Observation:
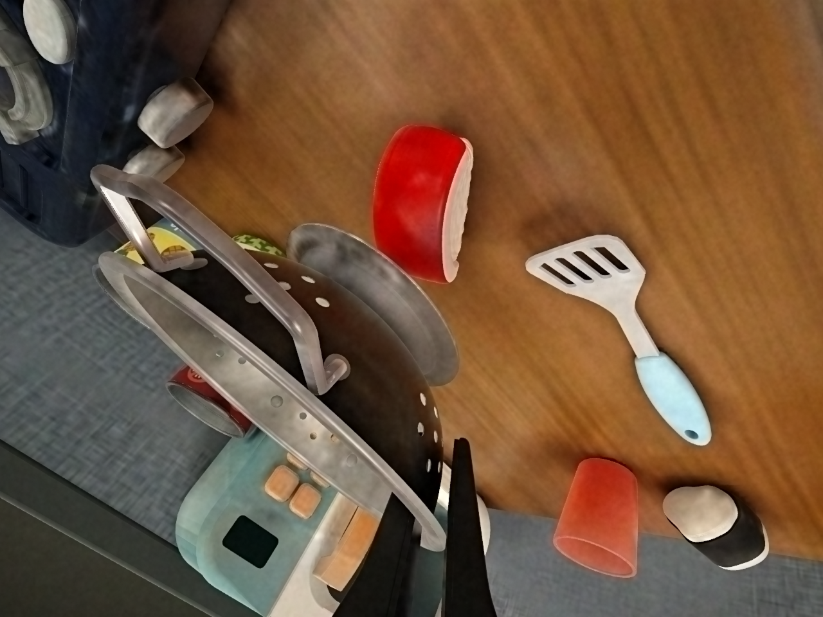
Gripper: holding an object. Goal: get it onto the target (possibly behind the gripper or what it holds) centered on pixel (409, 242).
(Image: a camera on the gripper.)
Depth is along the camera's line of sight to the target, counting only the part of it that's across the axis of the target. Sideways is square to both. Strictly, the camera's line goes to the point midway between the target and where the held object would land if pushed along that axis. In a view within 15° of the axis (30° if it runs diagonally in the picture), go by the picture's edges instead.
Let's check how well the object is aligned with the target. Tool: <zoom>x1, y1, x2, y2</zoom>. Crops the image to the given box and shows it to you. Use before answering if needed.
<zoom>160, 170, 520, 530</zoom>
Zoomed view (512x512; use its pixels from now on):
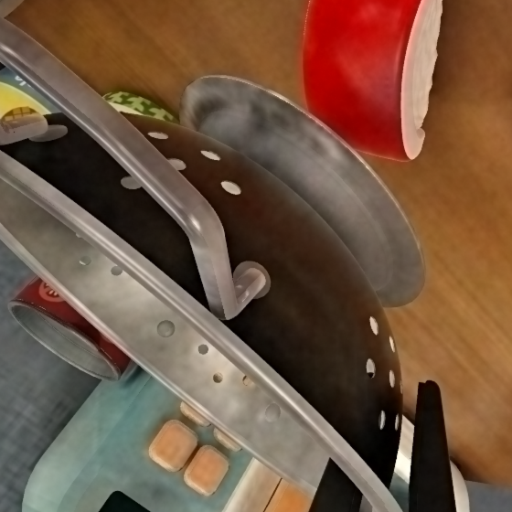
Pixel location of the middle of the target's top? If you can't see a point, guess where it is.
(354, 102)
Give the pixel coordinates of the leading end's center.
(297, 201)
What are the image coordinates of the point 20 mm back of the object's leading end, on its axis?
(230, 274)
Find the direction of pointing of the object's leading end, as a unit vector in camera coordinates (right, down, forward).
[0.57, -0.68, 0.47]
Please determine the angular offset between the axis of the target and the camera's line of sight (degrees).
46
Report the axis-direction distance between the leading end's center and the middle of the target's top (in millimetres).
34.1
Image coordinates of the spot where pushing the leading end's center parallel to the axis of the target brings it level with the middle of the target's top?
(367, 101)
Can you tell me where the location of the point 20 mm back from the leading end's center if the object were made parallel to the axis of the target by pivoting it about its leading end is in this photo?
(243, 277)
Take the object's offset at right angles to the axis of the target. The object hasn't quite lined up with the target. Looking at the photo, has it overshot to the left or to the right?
It has overshot to the right.
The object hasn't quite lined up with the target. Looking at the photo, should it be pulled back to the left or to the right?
It should be pulled back to the left.
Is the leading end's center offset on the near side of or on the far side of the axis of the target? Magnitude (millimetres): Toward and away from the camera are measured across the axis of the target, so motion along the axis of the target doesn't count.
3.0 mm to the near side
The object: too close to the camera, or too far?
Too close
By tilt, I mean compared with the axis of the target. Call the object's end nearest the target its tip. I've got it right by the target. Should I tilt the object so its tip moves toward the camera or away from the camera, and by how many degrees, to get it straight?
Tip away from the camera, 9°
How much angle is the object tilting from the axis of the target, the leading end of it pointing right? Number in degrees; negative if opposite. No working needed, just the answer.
6
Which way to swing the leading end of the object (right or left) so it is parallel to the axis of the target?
Left
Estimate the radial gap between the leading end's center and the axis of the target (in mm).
3.8
